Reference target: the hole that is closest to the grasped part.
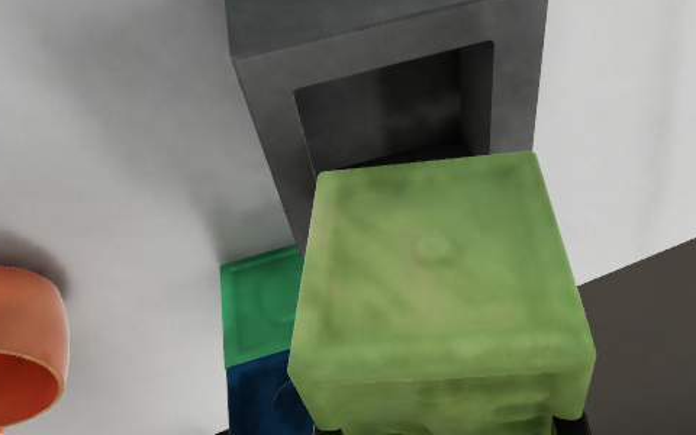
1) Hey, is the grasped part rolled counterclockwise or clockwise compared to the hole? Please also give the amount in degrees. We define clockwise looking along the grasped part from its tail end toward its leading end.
Counterclockwise, 2°

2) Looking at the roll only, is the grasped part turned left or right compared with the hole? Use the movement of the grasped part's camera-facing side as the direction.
Left

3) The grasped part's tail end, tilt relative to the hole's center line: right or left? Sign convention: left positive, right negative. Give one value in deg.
+15

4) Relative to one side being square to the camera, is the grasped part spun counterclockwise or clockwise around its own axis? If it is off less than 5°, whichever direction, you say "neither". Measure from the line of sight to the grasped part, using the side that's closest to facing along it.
neither

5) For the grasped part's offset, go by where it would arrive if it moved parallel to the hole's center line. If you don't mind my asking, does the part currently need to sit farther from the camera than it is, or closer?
closer

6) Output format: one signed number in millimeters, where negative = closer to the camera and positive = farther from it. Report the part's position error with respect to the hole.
12

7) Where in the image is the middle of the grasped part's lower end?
[432, 228]

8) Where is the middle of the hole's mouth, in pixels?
[403, 141]

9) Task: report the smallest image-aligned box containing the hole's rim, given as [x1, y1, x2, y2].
[290, 38, 494, 226]

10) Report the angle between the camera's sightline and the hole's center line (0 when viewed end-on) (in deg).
43°

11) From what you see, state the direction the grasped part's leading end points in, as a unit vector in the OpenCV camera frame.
[0.03, -0.66, 0.75]

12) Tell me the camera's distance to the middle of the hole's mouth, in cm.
16.1 cm

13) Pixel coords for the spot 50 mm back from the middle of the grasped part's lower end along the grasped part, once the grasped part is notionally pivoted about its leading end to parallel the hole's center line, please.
[509, 403]

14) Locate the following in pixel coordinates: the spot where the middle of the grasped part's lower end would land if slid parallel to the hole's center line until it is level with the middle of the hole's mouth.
[406, 170]

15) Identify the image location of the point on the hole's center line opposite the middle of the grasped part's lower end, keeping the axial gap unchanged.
[429, 199]
